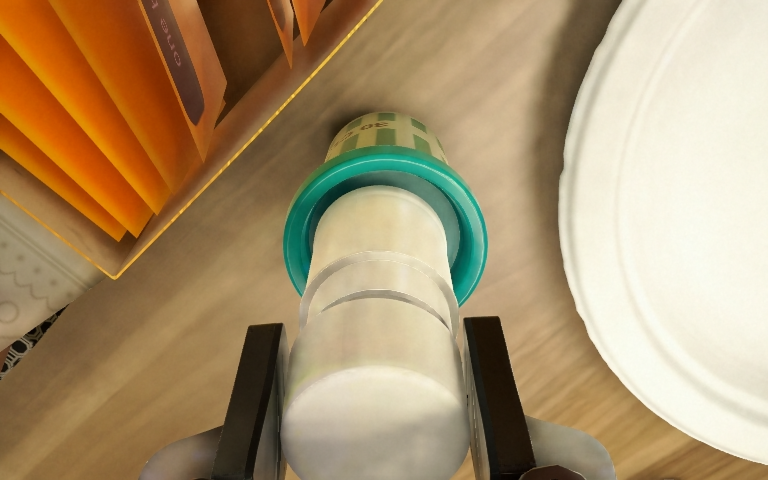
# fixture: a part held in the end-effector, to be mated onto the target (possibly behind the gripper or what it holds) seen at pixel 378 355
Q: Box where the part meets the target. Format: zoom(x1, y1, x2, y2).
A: zoom(250, 170, 560, 480)
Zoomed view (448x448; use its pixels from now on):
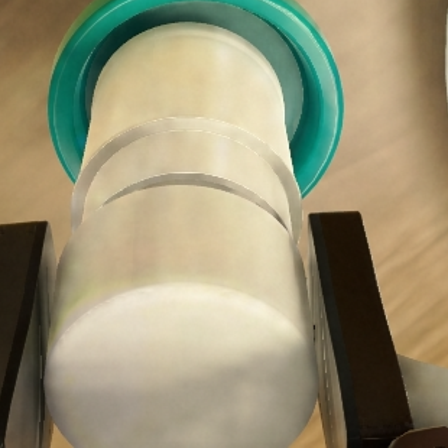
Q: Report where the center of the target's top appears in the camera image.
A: (185,268)
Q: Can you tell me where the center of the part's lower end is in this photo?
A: (180,286)
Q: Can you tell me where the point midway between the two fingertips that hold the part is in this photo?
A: (182,267)
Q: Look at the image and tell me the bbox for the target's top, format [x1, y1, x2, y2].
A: [75, 172, 296, 356]
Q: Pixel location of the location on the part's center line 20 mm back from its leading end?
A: (181,398)
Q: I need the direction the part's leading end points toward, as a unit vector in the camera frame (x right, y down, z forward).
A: [-0.01, -0.51, 0.86]
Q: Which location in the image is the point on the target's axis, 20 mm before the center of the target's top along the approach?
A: (181,366)
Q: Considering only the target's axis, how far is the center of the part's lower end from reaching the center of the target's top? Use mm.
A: 3.9 mm
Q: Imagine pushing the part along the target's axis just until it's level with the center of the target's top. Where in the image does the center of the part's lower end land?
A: (181,268)
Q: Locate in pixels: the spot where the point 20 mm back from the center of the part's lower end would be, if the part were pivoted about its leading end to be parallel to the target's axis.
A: (176,389)
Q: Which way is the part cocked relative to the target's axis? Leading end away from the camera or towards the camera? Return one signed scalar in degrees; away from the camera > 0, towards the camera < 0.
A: -4
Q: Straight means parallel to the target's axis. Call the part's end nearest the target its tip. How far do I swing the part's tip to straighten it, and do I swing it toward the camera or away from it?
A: 4°, away from the camera
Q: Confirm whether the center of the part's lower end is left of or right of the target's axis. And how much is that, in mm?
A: left, 0.5 mm
